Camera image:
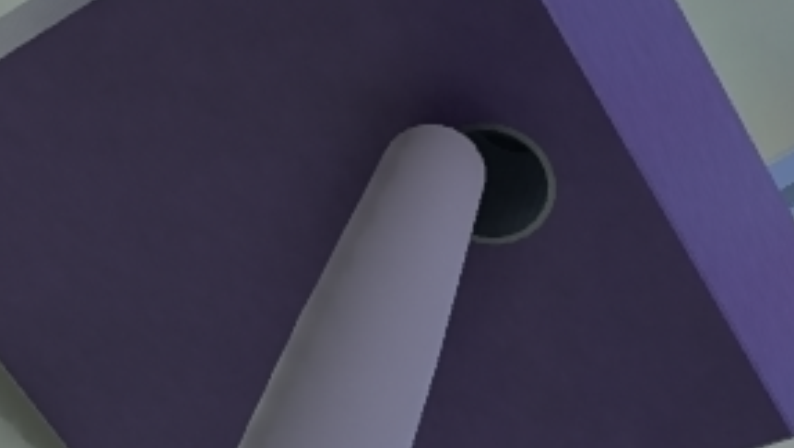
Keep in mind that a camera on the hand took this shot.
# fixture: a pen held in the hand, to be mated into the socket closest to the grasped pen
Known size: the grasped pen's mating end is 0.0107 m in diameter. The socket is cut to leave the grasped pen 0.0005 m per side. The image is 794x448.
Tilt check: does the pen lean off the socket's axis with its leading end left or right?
left
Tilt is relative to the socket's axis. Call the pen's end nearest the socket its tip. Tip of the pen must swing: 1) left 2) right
2
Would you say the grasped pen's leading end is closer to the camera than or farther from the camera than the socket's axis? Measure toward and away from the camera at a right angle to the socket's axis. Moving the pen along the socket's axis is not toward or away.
closer
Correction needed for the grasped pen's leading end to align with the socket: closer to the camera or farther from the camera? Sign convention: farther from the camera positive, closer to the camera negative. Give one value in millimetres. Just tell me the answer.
2
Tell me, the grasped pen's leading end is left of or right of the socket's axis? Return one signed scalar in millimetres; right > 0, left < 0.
-5
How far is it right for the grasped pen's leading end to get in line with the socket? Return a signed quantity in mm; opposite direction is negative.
5
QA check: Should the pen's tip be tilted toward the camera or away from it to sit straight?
The tip should be tilted 3.6° toward the camera.
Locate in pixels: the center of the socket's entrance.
(487, 184)
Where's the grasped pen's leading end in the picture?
(436, 164)
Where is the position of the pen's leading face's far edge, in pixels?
(418, 204)
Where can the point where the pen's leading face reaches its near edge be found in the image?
(454, 122)
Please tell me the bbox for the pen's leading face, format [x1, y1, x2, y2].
[388, 118, 484, 208]
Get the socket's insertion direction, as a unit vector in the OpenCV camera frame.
[0.33, -0.58, 0.74]
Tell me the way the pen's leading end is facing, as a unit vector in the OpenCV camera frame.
[0.27, -0.56, 0.79]
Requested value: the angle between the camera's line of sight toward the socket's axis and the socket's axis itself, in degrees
30.0
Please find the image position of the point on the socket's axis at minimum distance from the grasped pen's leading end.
(481, 199)
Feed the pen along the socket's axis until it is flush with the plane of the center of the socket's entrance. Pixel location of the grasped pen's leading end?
(442, 150)
